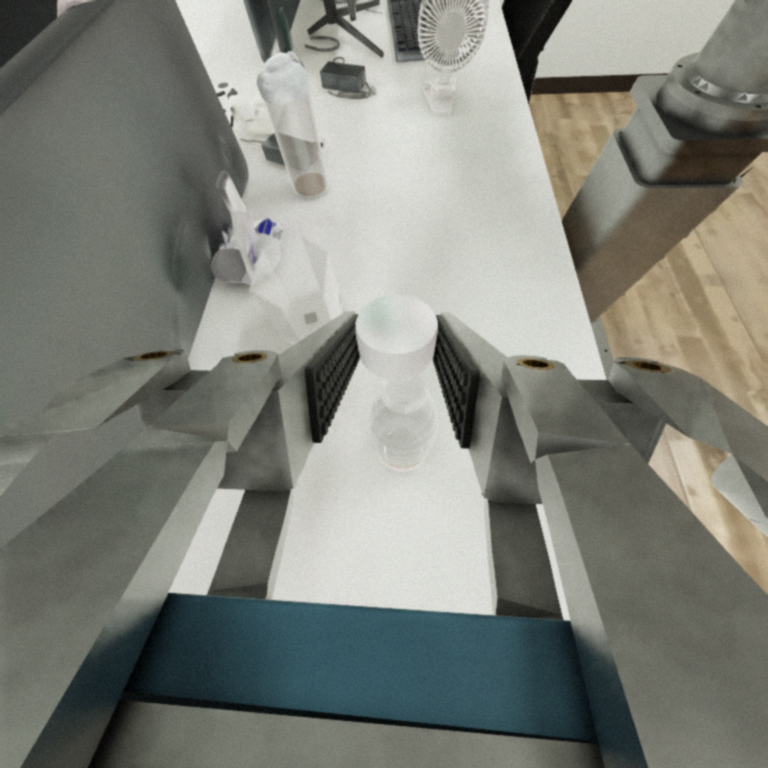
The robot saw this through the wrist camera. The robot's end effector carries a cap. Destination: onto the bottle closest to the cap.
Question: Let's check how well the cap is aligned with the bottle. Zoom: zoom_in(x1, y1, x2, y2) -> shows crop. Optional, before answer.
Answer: zoom_in(320, 300, 460, 440)
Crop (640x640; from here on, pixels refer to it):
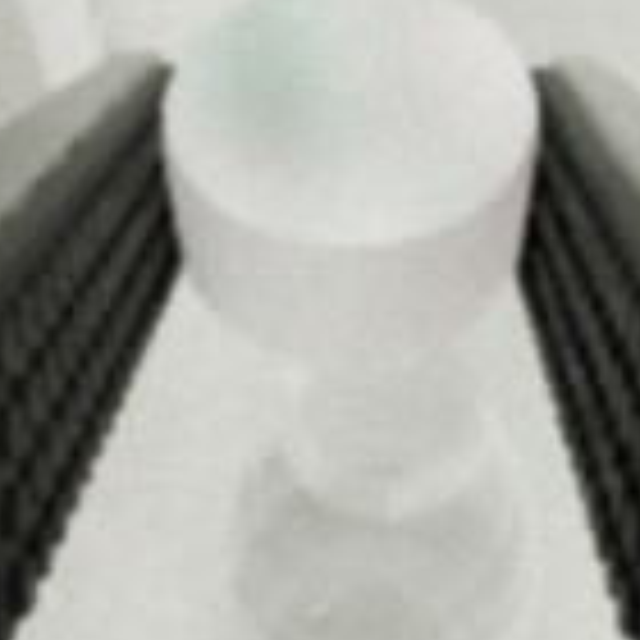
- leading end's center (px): [349, 235]
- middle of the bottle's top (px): [386, 380]
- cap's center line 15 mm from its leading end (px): [349, 128]
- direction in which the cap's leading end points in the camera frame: [0.03, 0.54, 0.84]
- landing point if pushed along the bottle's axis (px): [349, 379]

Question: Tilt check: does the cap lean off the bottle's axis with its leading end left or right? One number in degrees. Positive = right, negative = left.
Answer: 0.2

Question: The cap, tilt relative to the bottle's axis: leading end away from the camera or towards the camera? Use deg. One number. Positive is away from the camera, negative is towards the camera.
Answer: -9.8

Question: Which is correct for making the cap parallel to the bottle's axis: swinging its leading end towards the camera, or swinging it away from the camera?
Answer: away

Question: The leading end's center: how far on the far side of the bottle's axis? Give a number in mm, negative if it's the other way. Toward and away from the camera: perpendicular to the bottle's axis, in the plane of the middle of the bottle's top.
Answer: 0.0

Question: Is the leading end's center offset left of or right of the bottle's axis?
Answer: left

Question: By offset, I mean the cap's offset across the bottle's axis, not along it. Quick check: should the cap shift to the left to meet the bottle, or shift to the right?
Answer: It should shift to the right.
